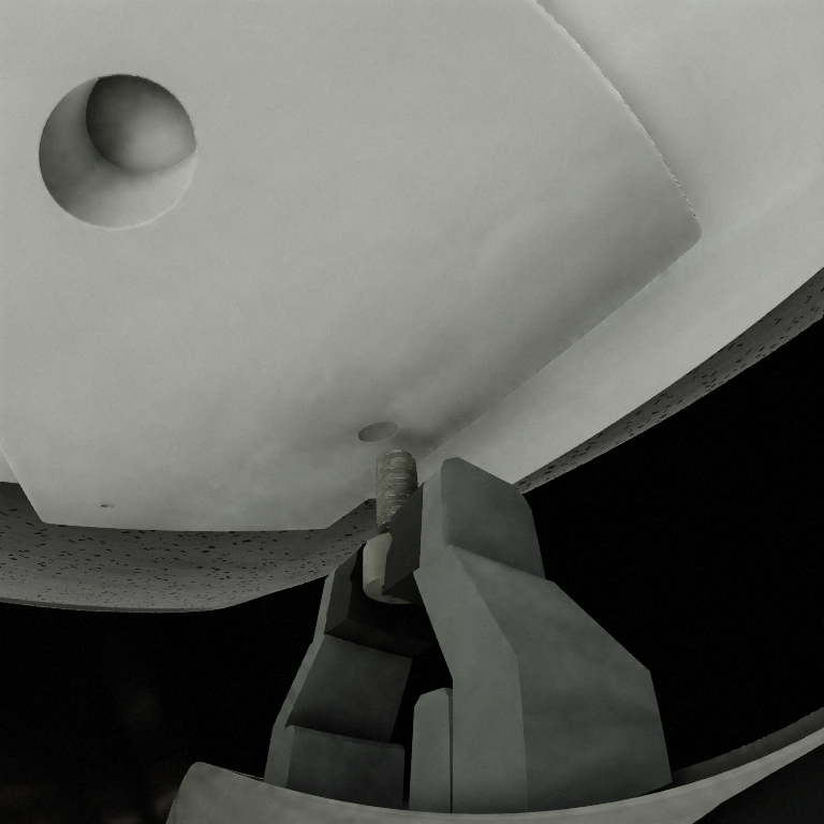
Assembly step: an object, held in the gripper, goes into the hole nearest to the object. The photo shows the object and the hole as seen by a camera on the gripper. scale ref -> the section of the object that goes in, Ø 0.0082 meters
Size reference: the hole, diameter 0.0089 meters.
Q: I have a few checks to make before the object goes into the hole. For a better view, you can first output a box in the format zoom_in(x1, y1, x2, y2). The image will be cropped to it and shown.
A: zoom_in(320, 380, 470, 530)
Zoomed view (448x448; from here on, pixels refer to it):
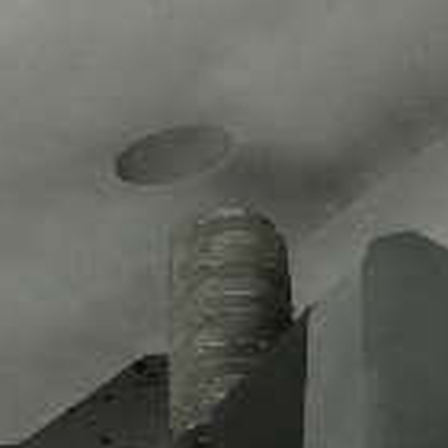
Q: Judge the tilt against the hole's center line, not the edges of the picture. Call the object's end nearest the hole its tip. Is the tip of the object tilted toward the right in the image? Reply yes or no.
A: yes
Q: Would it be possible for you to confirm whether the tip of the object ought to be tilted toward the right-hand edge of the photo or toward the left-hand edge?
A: It ought to be tilted toward the left-hand edge.
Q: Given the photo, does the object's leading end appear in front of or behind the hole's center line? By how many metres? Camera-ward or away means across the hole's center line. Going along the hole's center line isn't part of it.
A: In front, 0.0029 m
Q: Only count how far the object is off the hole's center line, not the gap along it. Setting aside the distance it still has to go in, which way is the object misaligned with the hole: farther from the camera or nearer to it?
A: Nearer
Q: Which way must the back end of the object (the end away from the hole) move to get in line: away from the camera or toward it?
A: Away from the camera
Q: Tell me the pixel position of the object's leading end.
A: (227, 247)
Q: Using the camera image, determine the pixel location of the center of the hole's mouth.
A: (175, 158)
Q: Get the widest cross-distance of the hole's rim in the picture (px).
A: 121 px
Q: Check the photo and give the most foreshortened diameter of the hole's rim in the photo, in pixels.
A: 52 px
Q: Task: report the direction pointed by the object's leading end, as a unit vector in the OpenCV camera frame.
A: [-0.06, -0.66, 0.75]
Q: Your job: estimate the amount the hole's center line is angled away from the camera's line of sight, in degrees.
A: 64.3°
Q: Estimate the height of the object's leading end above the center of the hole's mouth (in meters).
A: 0.0089 m
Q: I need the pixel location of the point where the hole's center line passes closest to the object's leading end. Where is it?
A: (202, 268)
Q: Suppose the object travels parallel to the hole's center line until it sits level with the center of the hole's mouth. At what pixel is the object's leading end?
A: (197, 134)
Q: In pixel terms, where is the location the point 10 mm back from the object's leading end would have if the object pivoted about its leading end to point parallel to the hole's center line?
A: (263, 383)
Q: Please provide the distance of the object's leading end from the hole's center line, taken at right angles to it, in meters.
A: 0.0035 m
